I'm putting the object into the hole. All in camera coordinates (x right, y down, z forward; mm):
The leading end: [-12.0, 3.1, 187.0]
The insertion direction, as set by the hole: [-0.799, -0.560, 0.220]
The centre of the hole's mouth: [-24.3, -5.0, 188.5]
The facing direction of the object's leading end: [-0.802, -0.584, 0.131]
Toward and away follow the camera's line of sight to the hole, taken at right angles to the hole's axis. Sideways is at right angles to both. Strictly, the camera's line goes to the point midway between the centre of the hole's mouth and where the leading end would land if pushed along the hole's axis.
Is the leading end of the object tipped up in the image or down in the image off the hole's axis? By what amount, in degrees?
up, 1 deg
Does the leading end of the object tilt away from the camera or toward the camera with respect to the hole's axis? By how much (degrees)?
toward, 5 deg
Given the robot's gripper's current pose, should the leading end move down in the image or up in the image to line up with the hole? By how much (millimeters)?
down, 0.5 mm
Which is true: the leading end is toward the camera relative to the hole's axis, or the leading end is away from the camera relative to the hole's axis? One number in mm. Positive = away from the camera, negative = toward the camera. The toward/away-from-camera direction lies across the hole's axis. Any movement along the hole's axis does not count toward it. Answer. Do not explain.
1.9
